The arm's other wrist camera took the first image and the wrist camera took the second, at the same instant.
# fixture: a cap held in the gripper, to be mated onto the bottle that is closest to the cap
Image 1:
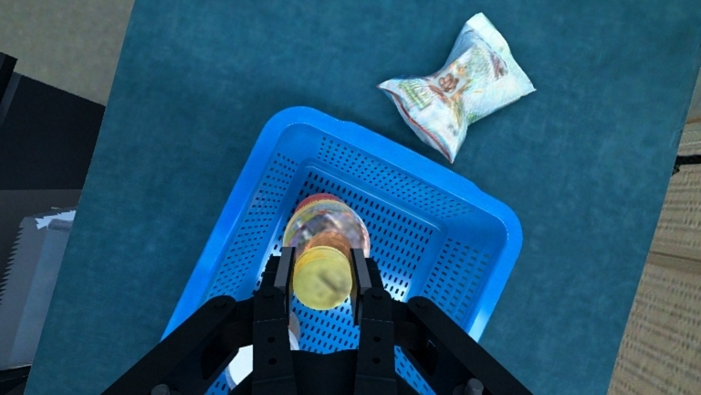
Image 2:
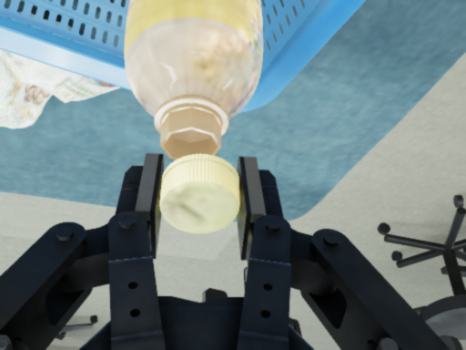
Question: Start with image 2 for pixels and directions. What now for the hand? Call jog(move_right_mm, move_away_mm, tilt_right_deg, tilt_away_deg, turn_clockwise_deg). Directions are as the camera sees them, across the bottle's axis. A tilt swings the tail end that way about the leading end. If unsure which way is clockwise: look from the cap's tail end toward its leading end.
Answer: jog(-4.1, 1.8, 0, 14, 0)
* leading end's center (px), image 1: (322, 271)
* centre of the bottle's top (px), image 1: (329, 261)
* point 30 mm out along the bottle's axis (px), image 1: (330, 273)
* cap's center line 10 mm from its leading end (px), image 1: (322, 281)
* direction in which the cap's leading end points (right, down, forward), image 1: [-0.08, -0.26, 0.96]
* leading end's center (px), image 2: (200, 182)
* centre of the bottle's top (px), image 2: (190, 146)
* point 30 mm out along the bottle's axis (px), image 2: (189, 210)
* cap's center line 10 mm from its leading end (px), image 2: (200, 201)
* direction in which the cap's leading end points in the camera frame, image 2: [-0.04, -0.69, 0.73]
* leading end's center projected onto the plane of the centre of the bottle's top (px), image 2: (200, 144)
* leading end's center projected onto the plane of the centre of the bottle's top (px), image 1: (322, 264)
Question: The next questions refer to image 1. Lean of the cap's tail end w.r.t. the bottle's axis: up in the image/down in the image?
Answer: down
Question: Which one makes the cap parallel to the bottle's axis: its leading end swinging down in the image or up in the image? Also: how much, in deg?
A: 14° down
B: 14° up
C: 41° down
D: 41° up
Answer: A
